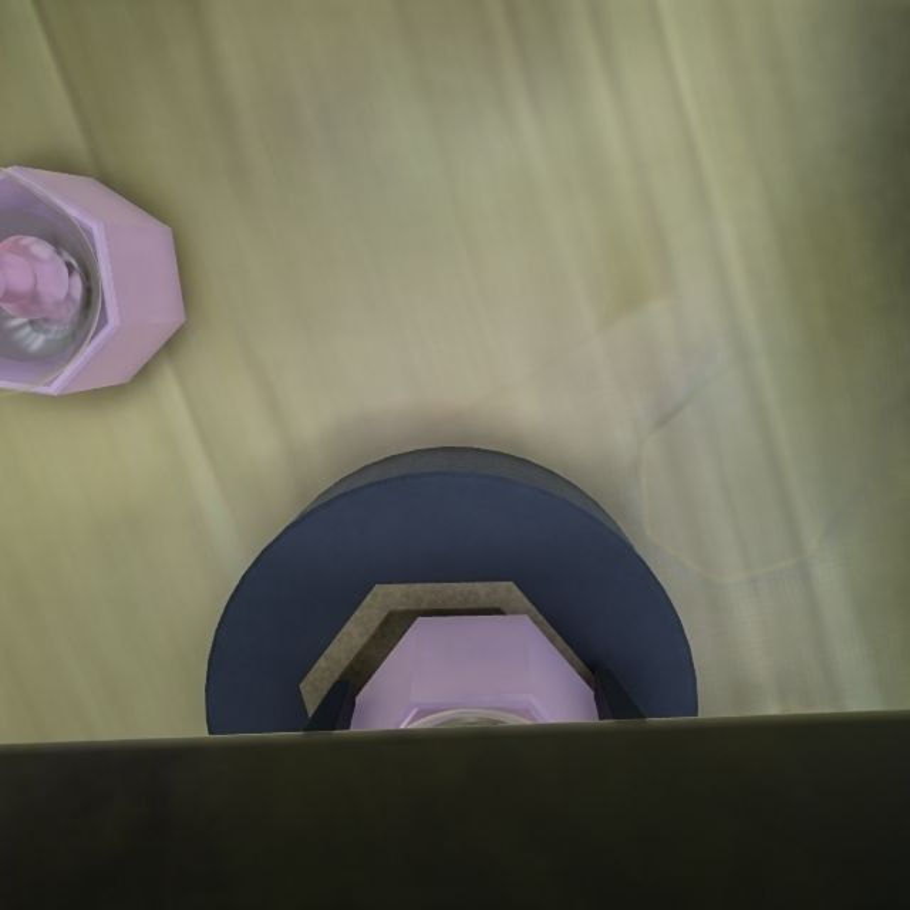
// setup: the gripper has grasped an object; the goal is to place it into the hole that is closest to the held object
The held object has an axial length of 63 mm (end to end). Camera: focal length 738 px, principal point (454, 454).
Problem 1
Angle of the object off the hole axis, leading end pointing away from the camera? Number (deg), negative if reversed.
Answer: 1
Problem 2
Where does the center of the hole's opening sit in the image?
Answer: (448, 714)
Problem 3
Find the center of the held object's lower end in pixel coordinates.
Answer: (475, 719)
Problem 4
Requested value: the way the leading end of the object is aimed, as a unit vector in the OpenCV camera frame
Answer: [0.02, -0.14, 0.99]
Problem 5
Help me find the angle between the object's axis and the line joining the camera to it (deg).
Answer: 28°
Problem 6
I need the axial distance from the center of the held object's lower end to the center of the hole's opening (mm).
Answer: 1 mm
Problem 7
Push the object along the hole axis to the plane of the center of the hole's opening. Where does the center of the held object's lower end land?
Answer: (475, 716)
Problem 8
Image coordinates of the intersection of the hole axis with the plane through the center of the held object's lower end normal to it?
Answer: (448, 717)
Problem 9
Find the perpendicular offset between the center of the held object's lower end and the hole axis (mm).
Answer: 6 mm
